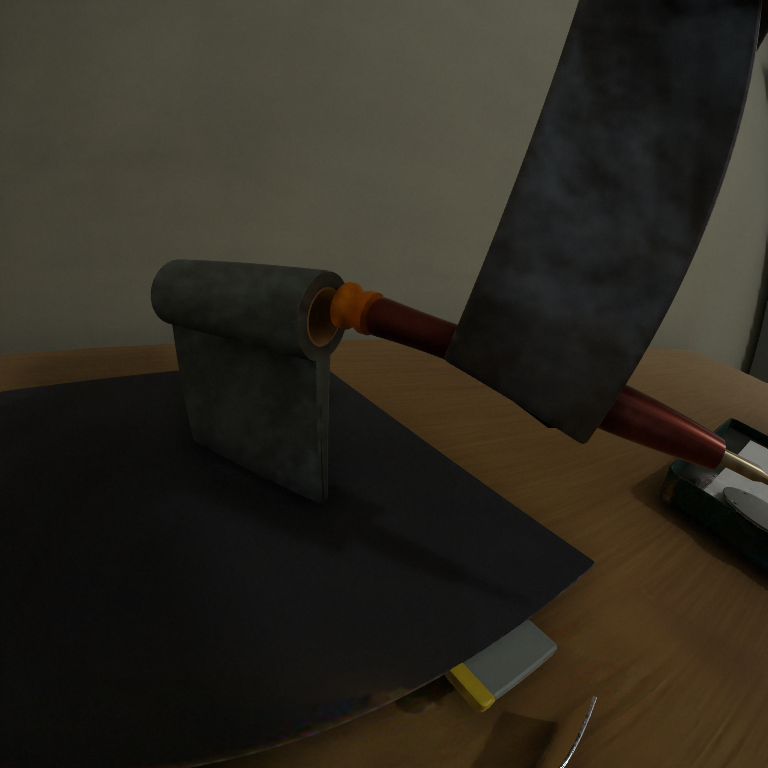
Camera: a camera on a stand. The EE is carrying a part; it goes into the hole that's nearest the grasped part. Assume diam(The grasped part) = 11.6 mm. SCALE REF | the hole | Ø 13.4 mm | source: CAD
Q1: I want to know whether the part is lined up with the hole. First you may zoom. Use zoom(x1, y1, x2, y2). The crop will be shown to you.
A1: zoom(240, 200, 460, 420)
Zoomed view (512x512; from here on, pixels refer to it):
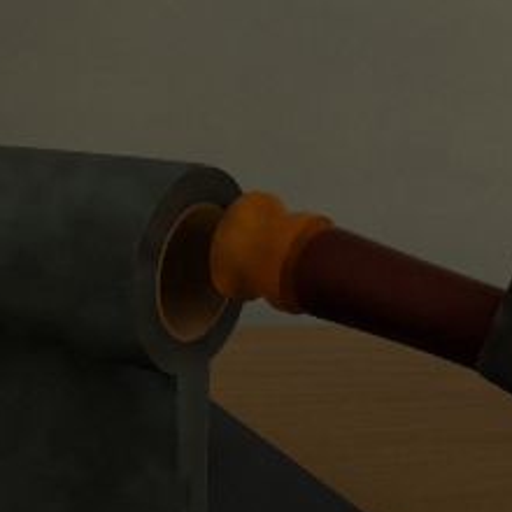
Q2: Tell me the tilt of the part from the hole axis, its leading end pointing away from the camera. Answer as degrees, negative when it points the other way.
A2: 4
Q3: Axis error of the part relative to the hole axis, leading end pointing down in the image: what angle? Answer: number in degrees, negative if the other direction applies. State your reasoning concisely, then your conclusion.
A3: Leading end at [241, 242]
20 mm back along its center line: [407, 299]
If it were straight, that would be at [419, 275]
The difference has a component of 26.3 px down in the image
At about 10.48 px/mm, that's 26.3 / 10.48 = 2.5 mm
Its tail end leans asin(2.5 / 20) = 7° that way, so its leading end points up in the image
Answer: -7
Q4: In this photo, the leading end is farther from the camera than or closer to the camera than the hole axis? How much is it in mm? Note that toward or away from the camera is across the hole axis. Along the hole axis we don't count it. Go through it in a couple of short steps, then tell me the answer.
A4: Leading end at [241, 242], hole at [198, 272]
Gap along the axis ≈ 2.3 mm
Pushed straight in, it lands at [223, 239]
Its miss has a component of 18.3 px farther from the camera
Scale that way ≈ 5.09 px/mm
Offset = 18.3 / 5.09 = 3.6 mm
Answer: Farther, 3.6 mm
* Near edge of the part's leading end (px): [209, 235]
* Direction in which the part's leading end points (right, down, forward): [-0.83, -0.37, 0.42]
